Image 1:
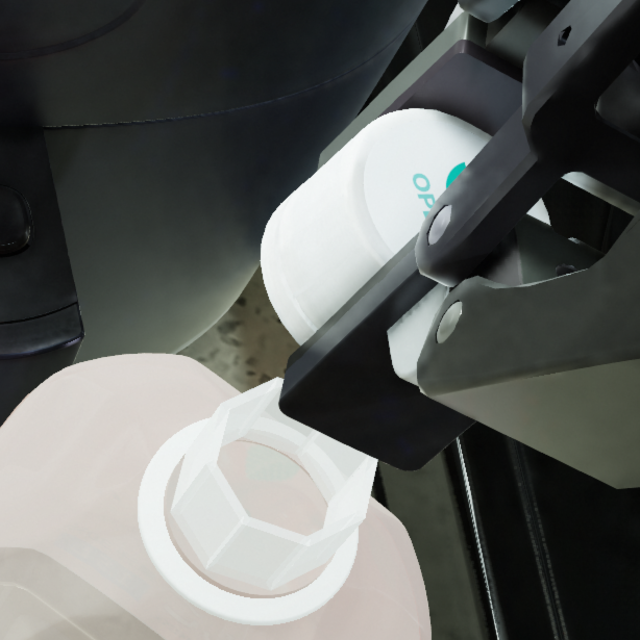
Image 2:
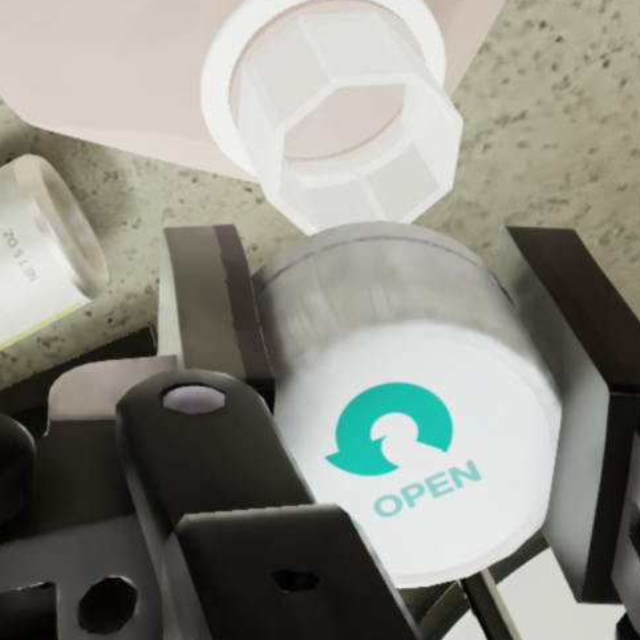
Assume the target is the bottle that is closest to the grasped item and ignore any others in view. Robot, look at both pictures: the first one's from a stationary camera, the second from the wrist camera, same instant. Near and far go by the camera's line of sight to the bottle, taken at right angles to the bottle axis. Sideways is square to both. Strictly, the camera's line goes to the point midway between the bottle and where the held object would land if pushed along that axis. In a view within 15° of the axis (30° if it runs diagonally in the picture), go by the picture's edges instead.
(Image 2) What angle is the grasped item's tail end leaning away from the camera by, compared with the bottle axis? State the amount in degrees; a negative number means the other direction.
-11.9

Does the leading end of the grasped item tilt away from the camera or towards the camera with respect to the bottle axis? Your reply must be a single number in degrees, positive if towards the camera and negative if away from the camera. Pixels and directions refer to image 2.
-11.9

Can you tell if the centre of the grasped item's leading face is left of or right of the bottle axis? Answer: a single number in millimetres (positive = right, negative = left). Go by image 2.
-9.7

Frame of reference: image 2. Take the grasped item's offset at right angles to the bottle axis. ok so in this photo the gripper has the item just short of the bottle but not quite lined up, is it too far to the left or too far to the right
too far to the left

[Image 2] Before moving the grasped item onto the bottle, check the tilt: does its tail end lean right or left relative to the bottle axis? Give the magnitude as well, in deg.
Left, 2.8°

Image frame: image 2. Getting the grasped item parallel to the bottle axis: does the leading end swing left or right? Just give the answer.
Left
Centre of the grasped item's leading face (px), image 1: (365, 288)
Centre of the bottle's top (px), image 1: (292, 460)
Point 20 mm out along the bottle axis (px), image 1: (340, 401)
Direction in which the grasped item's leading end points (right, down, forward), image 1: [-0.48, 0.49, 0.73]
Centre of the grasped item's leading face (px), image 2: (367, 357)
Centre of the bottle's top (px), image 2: (364, 161)
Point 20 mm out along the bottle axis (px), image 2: (414, 250)
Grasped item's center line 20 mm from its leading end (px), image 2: (400, 458)
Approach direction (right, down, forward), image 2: [-0.11, -0.55, 0.83]
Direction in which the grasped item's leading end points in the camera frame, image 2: [0.03, -0.42, 0.91]
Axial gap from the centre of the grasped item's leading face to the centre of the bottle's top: 34.1 mm
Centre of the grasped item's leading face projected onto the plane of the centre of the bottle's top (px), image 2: (289, 191)
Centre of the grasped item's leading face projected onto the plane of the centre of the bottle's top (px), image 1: (282, 395)

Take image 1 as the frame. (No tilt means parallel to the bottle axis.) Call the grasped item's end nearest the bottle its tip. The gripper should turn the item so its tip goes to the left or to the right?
So the tip goes to the right.

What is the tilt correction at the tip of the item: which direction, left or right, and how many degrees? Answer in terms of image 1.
Right, 5.4°
